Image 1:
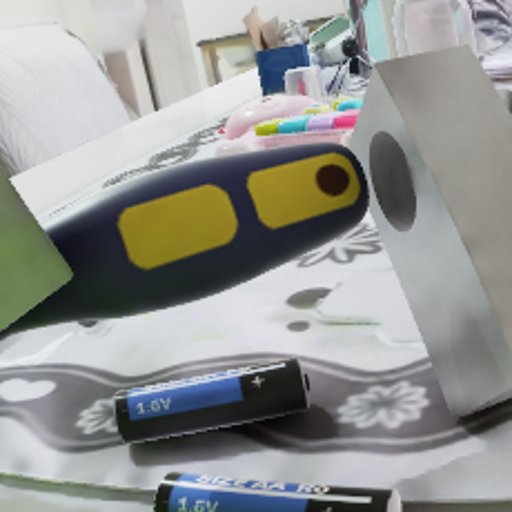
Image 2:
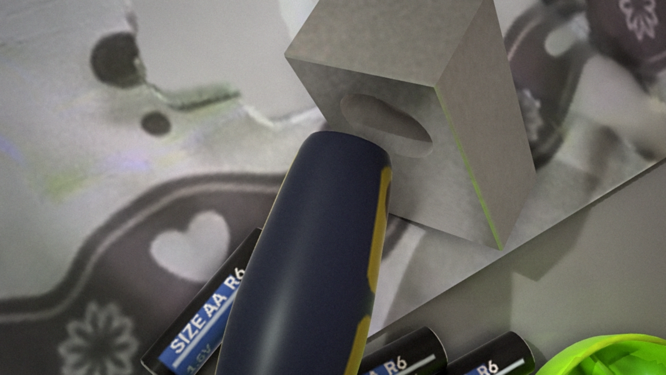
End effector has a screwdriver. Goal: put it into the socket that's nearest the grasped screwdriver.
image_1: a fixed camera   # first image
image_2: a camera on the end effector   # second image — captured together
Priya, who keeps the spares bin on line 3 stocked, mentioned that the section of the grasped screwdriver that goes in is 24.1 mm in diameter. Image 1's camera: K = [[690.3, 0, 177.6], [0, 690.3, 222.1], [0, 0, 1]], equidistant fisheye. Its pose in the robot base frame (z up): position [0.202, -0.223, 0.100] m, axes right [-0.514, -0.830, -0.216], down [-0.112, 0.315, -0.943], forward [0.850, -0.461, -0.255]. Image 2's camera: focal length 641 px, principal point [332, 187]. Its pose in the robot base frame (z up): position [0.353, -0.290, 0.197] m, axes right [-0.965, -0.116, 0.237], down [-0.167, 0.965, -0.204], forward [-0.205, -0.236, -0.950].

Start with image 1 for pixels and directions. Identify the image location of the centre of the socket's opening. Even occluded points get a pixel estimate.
[391, 181]
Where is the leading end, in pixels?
[348, 182]
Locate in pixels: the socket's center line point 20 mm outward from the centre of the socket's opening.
[314, 201]
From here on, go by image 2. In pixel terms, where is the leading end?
[350, 144]
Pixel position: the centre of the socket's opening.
[385, 127]
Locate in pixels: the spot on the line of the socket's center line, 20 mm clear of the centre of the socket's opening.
[345, 196]
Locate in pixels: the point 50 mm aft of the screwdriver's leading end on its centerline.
[289, 358]
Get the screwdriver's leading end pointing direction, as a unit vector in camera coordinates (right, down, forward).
[0.27, -0.92, 0.29]
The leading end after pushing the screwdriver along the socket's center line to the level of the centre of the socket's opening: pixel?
[368, 114]
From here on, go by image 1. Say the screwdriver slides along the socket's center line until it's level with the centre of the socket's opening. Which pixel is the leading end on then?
[381, 174]
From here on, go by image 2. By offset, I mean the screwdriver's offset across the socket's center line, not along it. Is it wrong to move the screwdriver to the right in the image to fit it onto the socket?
No
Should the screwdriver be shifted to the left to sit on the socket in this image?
No
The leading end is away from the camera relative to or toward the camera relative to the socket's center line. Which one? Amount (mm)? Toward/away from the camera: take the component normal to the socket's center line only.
toward, 1.6 mm
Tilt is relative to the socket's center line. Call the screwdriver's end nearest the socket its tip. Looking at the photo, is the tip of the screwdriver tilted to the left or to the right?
To the left.
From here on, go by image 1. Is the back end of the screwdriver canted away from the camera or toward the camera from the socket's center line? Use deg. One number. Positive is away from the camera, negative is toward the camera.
-13
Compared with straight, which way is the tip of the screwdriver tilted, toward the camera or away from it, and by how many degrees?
Away from the camera, 13°
